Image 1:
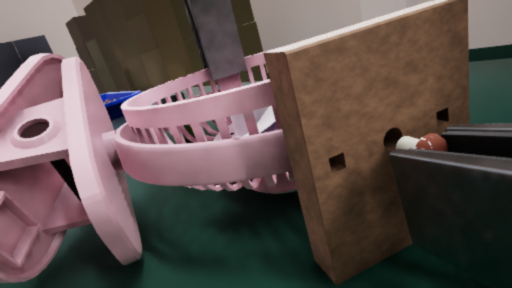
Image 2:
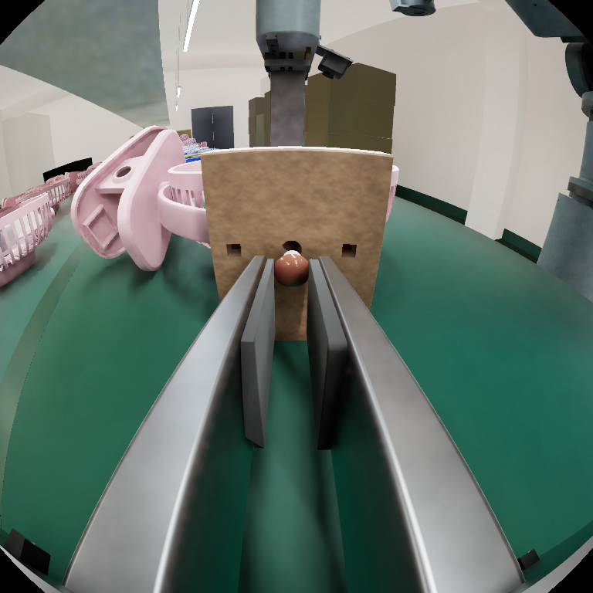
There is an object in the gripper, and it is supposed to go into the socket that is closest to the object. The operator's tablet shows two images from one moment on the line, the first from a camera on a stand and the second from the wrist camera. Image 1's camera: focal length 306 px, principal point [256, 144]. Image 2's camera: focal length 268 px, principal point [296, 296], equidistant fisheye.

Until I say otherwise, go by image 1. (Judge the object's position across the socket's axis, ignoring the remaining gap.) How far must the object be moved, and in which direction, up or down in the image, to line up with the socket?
1.1 mm up

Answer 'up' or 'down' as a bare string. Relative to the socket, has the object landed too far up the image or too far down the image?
down

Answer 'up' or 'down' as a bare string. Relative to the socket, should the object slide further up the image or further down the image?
up

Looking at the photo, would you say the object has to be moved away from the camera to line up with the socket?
No

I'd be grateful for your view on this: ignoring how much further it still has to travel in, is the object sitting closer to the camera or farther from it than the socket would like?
farther
